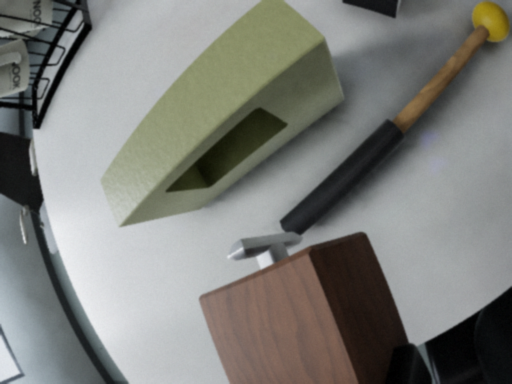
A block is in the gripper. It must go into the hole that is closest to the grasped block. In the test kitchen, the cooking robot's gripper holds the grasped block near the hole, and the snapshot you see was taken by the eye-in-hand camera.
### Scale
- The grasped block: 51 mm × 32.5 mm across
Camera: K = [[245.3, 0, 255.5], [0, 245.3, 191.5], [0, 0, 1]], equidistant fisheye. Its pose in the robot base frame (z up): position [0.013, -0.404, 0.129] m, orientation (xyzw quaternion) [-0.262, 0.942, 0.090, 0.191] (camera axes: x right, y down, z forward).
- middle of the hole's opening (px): [228, 156]
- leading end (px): [265, 237]
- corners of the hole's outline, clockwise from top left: [163, 192], [258, 106], [289, 124], [209, 187]
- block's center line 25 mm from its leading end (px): [293, 310]
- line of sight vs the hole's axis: 70 deg
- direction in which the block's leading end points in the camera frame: [-0.34, -0.86, 0.38]
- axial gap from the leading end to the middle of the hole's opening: 37 mm
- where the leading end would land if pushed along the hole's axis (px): [210, 145]
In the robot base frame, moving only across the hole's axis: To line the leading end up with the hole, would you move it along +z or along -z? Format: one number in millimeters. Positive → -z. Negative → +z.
+18
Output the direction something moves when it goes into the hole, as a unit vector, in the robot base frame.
[0.90, -0.43, 0.00]
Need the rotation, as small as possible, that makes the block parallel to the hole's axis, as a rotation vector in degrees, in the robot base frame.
[-7, -14, 4]
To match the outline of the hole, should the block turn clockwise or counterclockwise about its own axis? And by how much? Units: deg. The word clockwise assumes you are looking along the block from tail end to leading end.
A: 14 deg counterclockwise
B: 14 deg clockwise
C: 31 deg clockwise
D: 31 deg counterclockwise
B
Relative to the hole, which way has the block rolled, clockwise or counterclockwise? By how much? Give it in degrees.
14 deg counterclockwise
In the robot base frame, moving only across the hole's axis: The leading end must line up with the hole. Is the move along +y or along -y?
+y
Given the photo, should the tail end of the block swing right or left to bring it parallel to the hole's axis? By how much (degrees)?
10 deg right
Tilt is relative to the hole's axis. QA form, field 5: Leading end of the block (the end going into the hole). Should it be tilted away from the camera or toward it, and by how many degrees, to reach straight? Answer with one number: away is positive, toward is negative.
-12°
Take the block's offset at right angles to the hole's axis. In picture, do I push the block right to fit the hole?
Yes
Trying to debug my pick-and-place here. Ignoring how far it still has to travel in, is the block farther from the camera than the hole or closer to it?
Closer
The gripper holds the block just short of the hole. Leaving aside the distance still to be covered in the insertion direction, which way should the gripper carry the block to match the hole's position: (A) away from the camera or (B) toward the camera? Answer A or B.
A
